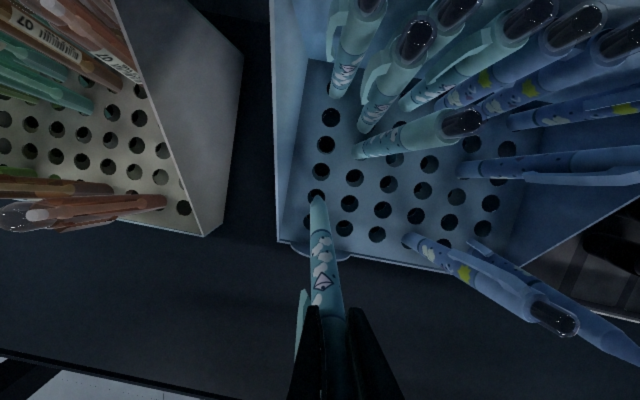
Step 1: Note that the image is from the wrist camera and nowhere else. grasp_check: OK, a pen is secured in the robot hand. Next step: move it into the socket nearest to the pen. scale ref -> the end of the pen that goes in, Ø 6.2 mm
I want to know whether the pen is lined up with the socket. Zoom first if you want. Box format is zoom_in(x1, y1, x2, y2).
zoom_in(250, 130, 350, 230)
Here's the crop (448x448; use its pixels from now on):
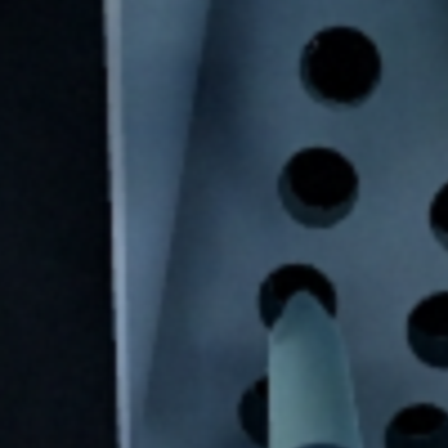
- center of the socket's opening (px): [297, 303]
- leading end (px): [301, 296]
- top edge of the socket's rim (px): [297, 263]
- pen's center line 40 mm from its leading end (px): [314, 438]
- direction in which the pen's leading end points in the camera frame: [-0.04, -0.42, 0.91]
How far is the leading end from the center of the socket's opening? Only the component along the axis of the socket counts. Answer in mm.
Can't tell exactly from nearly end-on: roughly 0 to 19 mm. A side view would settle it.
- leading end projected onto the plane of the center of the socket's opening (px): [304, 290]
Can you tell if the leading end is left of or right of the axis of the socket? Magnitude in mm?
right, 1.0 mm
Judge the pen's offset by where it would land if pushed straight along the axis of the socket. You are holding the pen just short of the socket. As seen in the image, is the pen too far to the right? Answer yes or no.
Yes
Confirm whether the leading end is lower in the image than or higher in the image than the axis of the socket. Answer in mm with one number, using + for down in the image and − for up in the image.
-1.9
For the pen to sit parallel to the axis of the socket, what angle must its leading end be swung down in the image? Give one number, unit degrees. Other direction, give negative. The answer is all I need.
13
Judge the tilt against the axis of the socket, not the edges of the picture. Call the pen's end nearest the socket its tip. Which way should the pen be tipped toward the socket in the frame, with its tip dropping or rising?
dropping
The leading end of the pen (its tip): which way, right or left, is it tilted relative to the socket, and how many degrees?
Left, 6°
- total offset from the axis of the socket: 2.2 mm
